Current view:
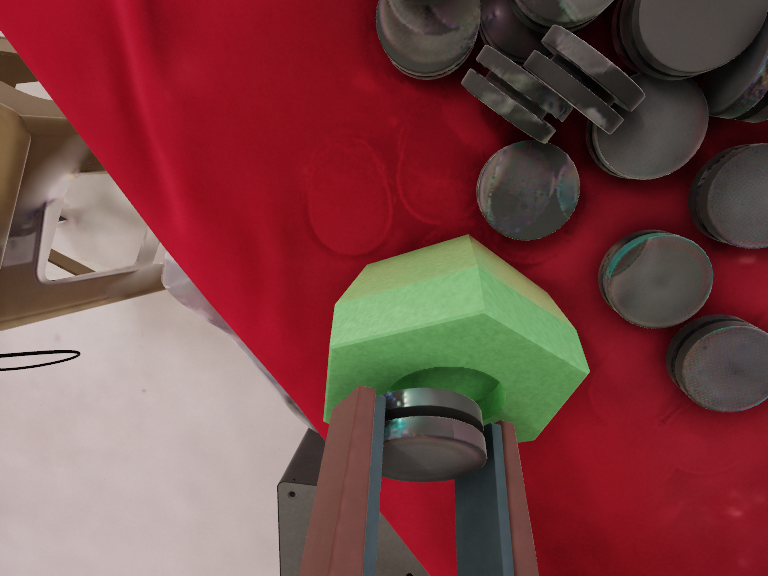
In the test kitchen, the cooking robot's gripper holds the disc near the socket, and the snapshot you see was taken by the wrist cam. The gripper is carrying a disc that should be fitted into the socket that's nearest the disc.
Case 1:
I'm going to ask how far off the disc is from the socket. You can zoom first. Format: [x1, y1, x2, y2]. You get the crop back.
[270, 180, 580, 490]
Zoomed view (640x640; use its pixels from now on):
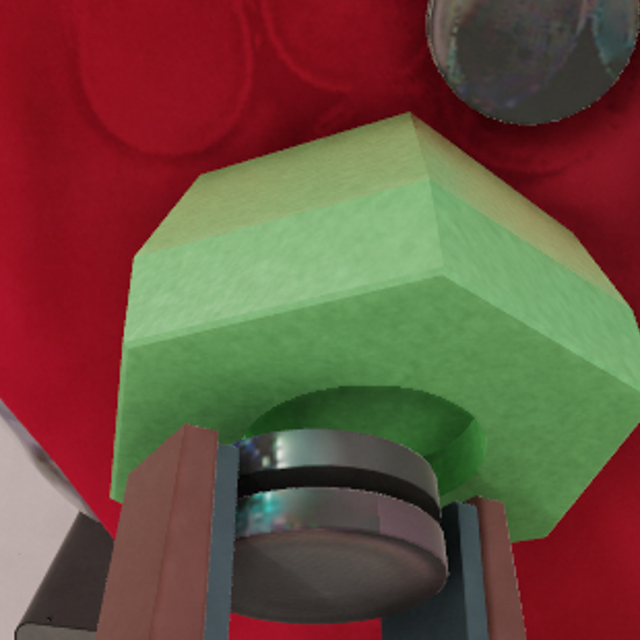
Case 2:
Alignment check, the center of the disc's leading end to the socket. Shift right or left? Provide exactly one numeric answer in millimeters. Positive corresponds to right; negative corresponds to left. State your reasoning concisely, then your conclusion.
Leading end at (312, 486), socket at (362, 454)
Gap along the axis ≈ 8.1 mm
Pushed straight in, it lands at (310, 434)
Its miss has a component of 50.1 px left
Scale that way ≈ 7.04 px/mm
Offset = 50.1 / 7.04 = 7.1 mm
Final answer: 7.1
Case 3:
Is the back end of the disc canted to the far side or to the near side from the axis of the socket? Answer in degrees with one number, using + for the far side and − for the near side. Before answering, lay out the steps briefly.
If it were straight, the disc would be seen about 62° from end-on
It's seen about 65° from end-on
Its back end leans 65 - 62 = 3° to the far side, so its leading end points to the near side
Final answer: 3
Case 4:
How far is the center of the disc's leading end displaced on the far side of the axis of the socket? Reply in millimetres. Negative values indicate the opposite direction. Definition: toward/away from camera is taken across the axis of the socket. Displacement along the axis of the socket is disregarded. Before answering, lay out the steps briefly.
Leading end at (312, 486), socket at (362, 454)
Gap along the axis ≈ 8.1 mm
Pushed straight in, it lands at (310, 434)
Its miss has a component of 21.9 px to the near side
Scale that way ≈ 3.68 px/mm
Offset = 21.9 / 3.68 = 6.0 mm
Final answer: -6.0
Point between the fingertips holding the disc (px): (315, 503)
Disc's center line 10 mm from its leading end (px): (315, 559)
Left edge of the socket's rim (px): (240, 458)
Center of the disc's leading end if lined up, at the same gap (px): (366, 506)
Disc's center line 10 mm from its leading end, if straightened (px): (315, 557)
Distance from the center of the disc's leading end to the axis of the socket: 9.3 mm
